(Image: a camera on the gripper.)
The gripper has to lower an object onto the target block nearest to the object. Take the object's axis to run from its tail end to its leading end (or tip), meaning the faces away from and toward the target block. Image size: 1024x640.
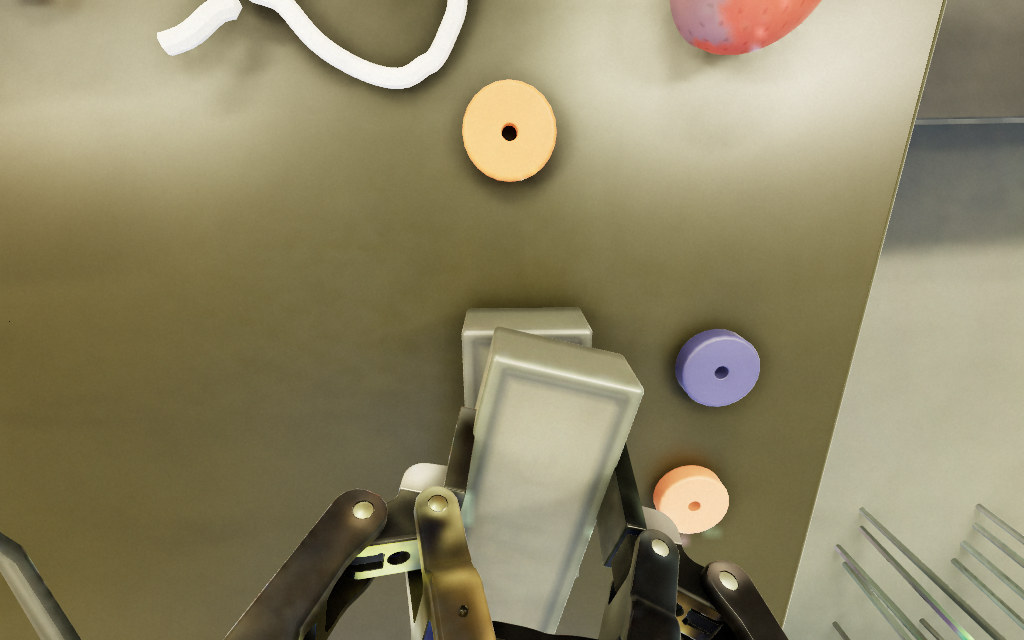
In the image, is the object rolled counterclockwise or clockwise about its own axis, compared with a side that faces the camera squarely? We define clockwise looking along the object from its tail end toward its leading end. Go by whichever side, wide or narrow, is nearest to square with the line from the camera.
clockwise
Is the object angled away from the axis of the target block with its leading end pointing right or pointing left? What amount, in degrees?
right, 1°
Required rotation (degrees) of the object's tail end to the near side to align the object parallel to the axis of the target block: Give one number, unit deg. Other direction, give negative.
-1
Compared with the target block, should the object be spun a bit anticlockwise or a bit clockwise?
anticlockwise
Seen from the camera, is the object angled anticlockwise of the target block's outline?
No
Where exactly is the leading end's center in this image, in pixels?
(520, 475)
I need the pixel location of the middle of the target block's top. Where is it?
(526, 468)
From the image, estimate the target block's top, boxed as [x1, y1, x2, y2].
[460, 329, 593, 582]
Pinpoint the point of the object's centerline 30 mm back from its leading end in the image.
(521, 528)
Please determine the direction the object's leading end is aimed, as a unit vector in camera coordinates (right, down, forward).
[0.00, -0.31, 0.95]
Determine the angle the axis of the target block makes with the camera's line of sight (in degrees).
37°
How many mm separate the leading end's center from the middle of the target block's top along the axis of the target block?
3.4 mm
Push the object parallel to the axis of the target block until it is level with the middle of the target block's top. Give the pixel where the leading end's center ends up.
(519, 470)
